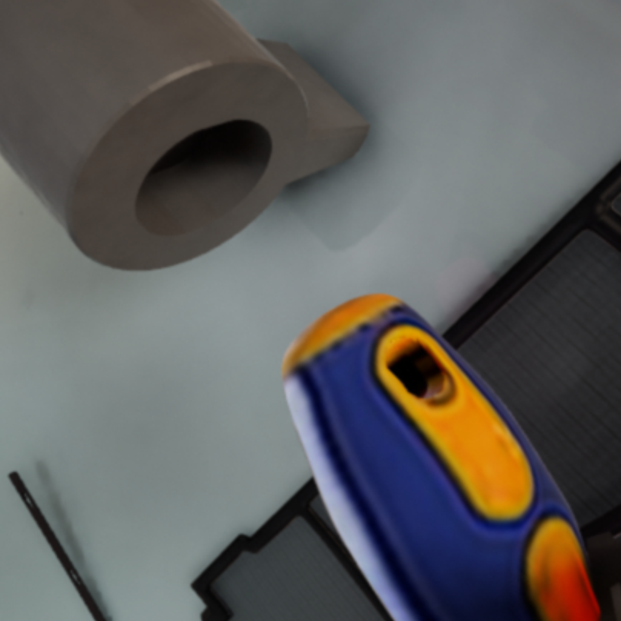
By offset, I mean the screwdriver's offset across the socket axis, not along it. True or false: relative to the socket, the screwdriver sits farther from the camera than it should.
False
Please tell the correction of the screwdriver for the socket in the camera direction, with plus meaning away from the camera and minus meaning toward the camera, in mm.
+10 mm
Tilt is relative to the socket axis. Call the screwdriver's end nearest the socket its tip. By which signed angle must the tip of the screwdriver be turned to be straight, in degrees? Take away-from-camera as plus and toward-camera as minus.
+3.4°
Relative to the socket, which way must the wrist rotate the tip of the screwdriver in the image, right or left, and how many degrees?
Left, 10.8 degrees
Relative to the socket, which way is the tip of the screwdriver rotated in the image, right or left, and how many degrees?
Right, 10.8 degrees
